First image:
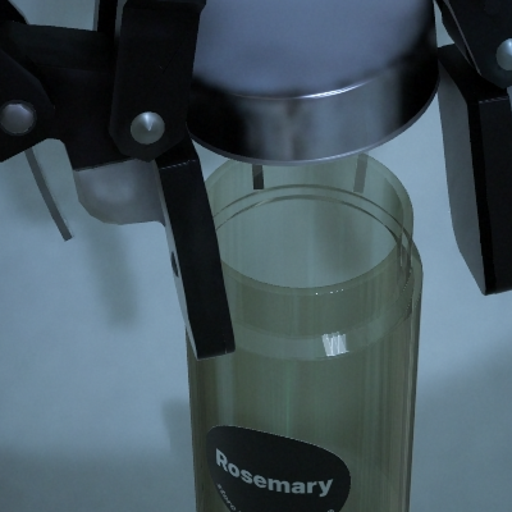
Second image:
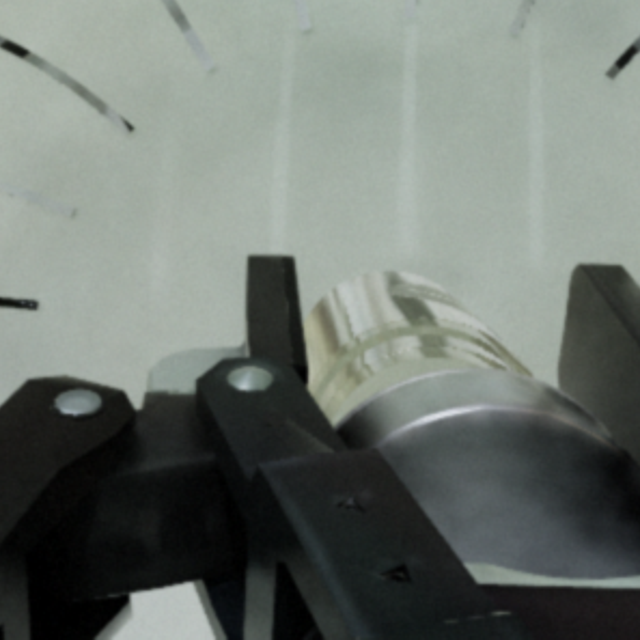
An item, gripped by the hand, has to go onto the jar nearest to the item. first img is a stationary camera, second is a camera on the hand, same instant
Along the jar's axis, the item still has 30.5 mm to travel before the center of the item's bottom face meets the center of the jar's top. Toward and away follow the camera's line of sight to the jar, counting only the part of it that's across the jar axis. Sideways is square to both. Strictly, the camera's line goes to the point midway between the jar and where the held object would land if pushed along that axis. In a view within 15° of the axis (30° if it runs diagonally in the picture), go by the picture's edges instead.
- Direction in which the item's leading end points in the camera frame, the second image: [-0.01, -0.16, 0.99]
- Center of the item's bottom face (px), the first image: [304, 82]
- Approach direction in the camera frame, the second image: [0.07, -0.06, 1.00]
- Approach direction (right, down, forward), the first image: [-0.03, 0.69, 0.72]
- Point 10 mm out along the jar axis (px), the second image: [443, 490]
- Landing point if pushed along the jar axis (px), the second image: [434, 466]

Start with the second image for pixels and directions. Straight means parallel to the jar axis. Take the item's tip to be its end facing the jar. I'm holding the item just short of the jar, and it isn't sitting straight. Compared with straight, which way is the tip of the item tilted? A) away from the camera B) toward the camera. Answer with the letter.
B

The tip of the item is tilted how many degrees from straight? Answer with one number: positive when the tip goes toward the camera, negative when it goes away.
+7.3°
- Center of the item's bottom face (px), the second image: [463, 535]
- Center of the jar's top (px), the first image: [302, 213]
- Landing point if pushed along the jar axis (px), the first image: [304, 215]

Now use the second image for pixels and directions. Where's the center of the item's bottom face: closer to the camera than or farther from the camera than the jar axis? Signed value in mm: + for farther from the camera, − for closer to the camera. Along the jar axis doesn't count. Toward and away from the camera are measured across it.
-1
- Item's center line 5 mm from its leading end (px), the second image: [472, 553]
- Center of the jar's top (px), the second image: [435, 470]
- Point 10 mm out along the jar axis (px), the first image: [302, 171]

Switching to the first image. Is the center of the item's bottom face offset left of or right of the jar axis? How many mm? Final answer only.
0 mm
